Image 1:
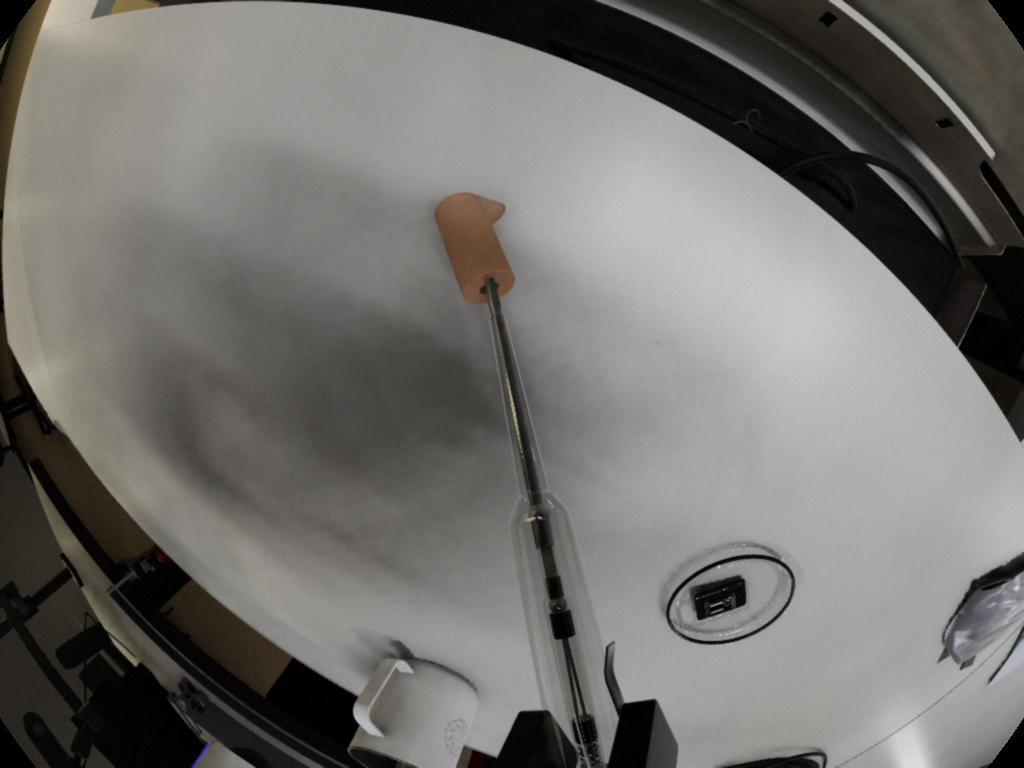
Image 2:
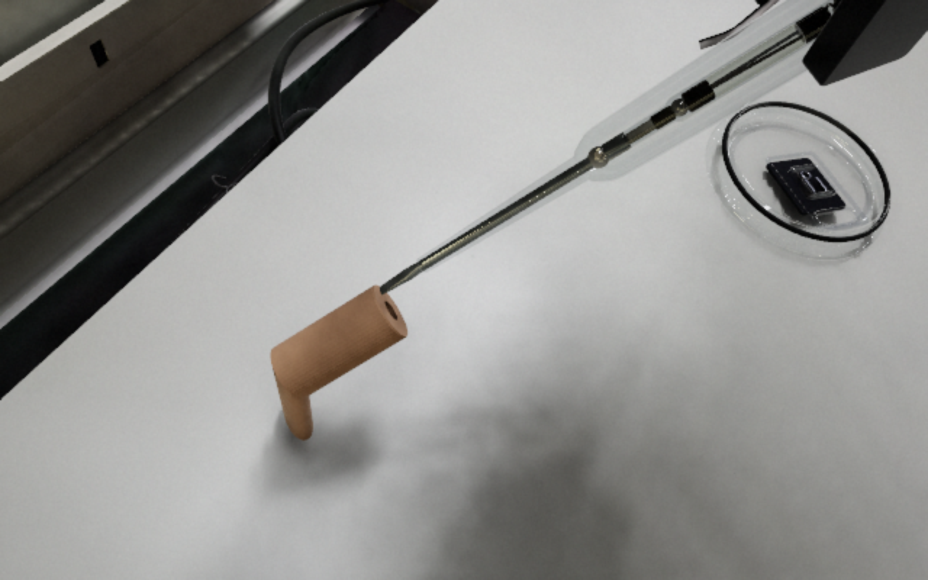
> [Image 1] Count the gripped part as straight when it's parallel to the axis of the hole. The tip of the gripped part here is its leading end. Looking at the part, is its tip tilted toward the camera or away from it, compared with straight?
away
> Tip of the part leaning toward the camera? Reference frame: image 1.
No
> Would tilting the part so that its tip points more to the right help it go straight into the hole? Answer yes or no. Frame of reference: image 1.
no
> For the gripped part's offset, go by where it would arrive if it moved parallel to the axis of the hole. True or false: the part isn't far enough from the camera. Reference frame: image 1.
True
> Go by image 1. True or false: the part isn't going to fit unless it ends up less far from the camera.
False
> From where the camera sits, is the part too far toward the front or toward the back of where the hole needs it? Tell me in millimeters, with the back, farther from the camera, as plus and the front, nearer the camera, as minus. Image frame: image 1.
-7.6 mm
